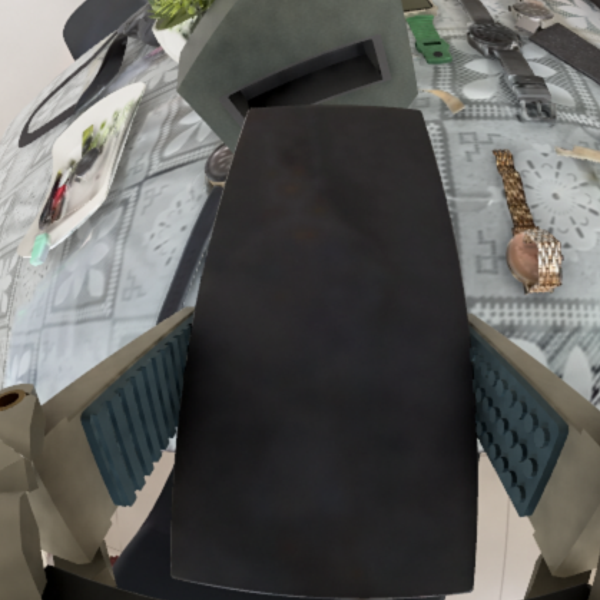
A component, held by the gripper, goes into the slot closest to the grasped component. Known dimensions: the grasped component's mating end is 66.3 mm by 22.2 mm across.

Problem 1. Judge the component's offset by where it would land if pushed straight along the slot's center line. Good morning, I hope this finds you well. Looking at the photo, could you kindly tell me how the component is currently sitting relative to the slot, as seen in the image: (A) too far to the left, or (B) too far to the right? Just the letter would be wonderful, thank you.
B

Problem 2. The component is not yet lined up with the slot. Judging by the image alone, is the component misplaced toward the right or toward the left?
Toward the right

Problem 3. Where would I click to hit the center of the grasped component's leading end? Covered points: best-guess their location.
(334, 126)

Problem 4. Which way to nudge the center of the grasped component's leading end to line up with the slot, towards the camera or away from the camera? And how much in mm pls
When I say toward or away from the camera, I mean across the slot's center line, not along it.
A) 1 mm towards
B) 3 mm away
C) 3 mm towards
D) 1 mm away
B

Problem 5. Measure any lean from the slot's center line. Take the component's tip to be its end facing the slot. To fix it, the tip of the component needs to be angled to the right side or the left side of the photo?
It needs to be angled to the left side.

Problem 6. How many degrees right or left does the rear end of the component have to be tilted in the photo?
13° right.

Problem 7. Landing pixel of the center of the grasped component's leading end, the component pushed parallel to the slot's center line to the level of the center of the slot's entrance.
(313, 76)

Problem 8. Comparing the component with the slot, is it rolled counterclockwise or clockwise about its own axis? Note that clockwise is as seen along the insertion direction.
Clockwise

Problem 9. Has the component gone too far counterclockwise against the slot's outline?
No

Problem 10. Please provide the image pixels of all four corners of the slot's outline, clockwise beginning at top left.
(227, 96), (372, 38), (383, 79), (252, 129)

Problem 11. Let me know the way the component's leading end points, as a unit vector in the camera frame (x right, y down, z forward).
[0.04, -0.95, 0.32]

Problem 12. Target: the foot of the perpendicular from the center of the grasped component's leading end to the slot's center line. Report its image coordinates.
(327, 134)

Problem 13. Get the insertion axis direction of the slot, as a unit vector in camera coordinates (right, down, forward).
[-0.23, -0.95, 0.21]

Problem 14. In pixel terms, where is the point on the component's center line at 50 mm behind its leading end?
(330, 216)

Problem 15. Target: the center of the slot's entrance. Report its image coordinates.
(307, 83)

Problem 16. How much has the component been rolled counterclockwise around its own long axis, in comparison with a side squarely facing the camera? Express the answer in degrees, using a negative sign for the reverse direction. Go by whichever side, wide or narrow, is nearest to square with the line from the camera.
3

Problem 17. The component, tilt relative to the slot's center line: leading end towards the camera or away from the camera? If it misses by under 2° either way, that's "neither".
Away

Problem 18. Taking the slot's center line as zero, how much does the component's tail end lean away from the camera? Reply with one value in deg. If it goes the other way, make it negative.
-10
